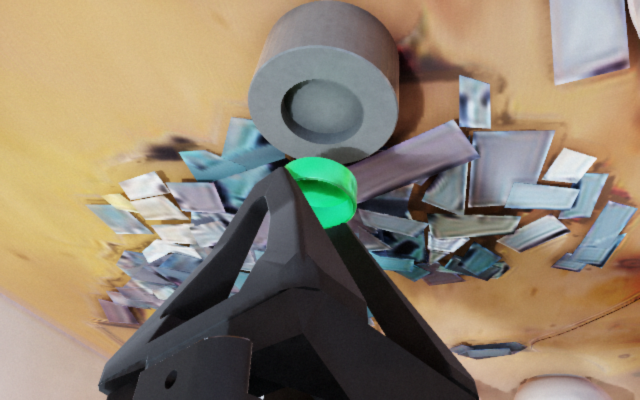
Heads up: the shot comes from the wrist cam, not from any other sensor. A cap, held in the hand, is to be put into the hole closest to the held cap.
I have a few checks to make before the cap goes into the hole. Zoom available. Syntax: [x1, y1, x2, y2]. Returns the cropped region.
[240, 40, 430, 230]
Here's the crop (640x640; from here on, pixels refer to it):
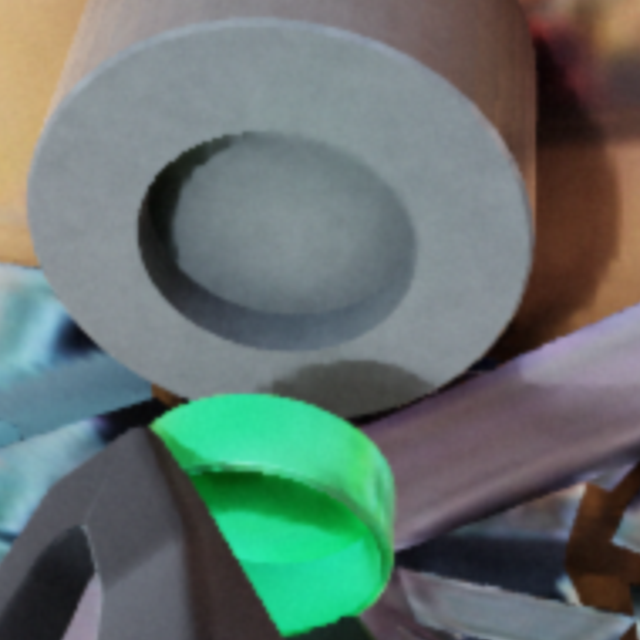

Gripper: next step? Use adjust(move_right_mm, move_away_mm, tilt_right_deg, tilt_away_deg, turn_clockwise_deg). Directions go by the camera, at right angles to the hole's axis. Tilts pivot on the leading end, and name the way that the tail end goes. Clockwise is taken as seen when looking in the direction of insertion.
adjust(-2.9, -15.5, 0, 0, 0)

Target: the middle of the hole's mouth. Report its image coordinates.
(275, 250)

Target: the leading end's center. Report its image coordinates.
(263, 479)

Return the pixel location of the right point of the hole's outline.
(414, 274)

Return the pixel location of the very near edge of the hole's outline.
(294, 134)

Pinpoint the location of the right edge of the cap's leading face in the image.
(394, 501)

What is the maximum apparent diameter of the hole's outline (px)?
282

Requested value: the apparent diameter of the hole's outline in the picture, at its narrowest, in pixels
216

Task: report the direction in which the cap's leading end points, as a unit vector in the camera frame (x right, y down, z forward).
[0.12, -0.78, 0.61]

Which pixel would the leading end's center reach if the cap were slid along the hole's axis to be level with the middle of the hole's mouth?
(284, 352)
